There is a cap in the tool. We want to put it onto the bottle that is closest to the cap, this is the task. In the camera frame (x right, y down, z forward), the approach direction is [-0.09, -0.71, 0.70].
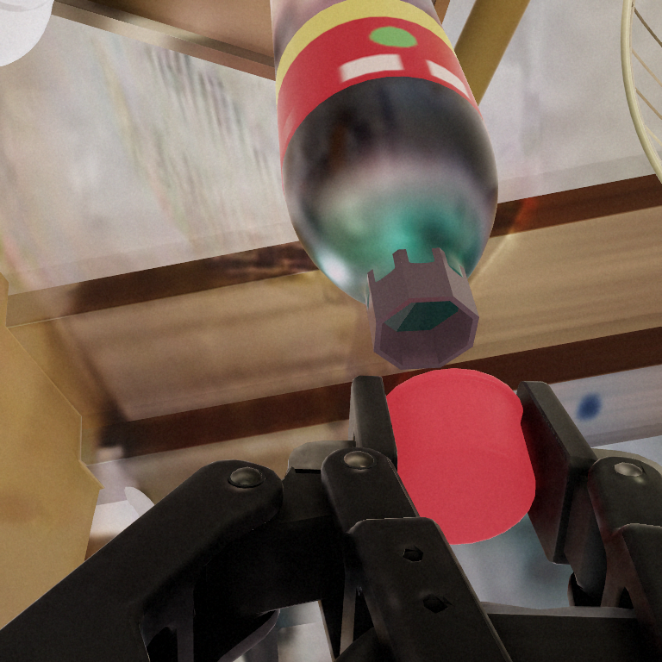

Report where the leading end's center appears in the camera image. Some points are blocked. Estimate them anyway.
[447, 425]
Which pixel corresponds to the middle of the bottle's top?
[425, 335]
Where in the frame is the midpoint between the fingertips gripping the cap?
[445, 417]
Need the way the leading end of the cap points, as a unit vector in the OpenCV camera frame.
[0.01, -0.60, 0.80]
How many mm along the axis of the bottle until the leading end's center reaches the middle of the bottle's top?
24 mm
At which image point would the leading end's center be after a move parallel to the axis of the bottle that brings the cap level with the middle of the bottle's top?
[427, 345]
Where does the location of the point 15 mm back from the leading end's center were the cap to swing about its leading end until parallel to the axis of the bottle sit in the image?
[462, 483]
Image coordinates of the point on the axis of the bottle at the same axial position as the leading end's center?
[445, 414]
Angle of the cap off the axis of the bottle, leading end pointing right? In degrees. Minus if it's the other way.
3
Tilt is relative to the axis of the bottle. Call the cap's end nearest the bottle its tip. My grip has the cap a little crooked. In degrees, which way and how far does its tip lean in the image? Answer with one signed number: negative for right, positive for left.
-3°
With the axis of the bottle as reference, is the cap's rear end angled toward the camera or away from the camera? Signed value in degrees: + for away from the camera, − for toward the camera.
-9
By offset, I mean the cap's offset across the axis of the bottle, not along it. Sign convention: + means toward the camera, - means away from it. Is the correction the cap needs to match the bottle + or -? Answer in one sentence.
The correction is +.
